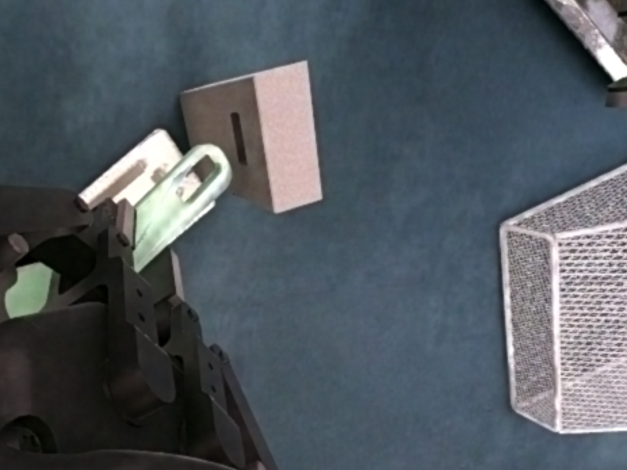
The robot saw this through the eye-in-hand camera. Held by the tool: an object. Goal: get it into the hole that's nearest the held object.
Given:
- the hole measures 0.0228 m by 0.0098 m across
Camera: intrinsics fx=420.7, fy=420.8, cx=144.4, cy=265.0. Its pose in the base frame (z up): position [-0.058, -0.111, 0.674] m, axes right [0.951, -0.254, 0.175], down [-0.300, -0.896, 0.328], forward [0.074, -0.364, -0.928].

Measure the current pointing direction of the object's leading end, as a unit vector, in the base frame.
[0.90, 0.42, -0.14]
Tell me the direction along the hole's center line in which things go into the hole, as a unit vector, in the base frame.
[1.00, 0.00, 0.00]
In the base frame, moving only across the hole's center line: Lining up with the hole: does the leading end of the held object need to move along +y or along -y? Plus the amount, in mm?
4 mm +y
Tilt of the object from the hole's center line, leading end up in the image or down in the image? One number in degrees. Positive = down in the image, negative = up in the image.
-26
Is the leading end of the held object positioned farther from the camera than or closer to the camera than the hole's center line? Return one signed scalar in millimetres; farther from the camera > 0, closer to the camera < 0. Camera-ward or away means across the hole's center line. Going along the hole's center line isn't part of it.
-1
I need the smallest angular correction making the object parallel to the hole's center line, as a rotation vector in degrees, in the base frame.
[0, -8, -25]
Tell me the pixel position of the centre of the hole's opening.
[238, 139]
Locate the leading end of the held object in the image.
[221, 155]
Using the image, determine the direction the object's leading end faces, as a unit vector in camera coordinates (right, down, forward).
[0.72, -0.69, 0.05]
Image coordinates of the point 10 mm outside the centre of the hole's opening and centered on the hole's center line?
[217, 146]
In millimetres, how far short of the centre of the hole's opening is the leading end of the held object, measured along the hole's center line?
9 mm
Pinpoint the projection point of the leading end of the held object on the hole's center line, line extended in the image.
[218, 145]
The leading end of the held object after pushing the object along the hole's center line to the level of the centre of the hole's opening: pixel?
[242, 149]
